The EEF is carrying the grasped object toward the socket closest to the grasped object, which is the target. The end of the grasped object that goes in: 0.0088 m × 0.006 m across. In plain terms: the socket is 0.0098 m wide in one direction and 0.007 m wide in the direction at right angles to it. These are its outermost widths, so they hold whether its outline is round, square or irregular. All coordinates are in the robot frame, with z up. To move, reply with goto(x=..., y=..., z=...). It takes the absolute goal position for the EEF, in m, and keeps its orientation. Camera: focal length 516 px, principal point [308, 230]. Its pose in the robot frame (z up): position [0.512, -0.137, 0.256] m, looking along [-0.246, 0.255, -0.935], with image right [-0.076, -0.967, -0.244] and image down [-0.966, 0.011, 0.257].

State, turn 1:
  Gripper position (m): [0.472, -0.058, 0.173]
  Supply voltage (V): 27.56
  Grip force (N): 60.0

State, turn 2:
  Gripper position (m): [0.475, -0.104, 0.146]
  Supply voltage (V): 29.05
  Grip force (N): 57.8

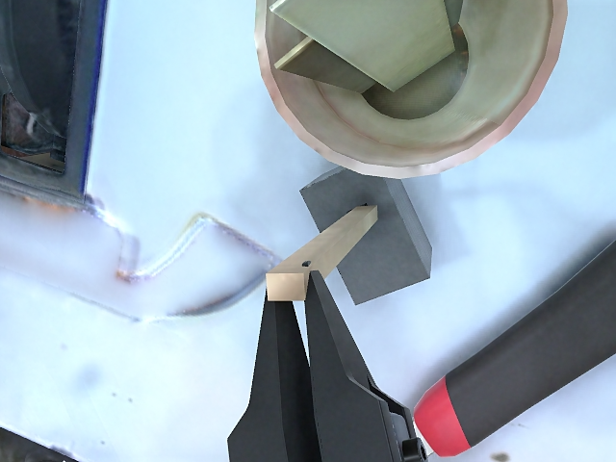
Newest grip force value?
57.8 N

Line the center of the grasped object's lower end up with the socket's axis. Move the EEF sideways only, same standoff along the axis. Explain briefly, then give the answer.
Now at [0.475, -0.104, 0.146]
Move by [-0.001, 0.004, 0.000]
x: 0.475 - 0.001 = 0.474
y: -0.104 + 0.004 = -0.100
z: 0.146 + 0.000 = 0.146
Answer: goto(x=0.474, y=-0.100, z=0.146)

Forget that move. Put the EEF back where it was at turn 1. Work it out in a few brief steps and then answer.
Now at [0.475, -0.104, 0.146]
Move by [-0.003, 0.046, 0.027]
x: 0.475 - 0.003 = 0.472
y: -0.104 + 0.046 = -0.058
z: 0.146 + 0.027 = 0.173
Answer: goto(x=0.472, y=-0.058, z=0.173)
